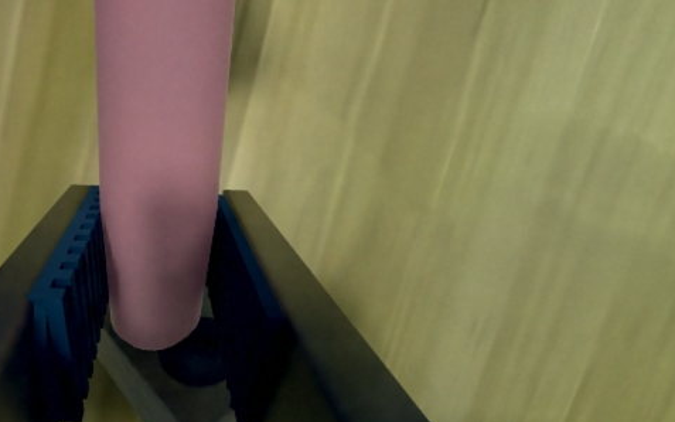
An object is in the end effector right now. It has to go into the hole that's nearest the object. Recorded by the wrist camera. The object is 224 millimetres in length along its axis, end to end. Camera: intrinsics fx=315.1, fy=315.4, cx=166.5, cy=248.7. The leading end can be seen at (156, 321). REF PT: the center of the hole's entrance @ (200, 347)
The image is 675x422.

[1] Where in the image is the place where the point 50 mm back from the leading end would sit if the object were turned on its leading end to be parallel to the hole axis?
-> (153, 127)
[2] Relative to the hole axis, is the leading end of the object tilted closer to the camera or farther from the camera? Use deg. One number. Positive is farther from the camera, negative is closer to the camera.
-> 0
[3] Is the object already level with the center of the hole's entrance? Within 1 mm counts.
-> No
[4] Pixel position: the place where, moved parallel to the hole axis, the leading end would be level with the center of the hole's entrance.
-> (156, 351)
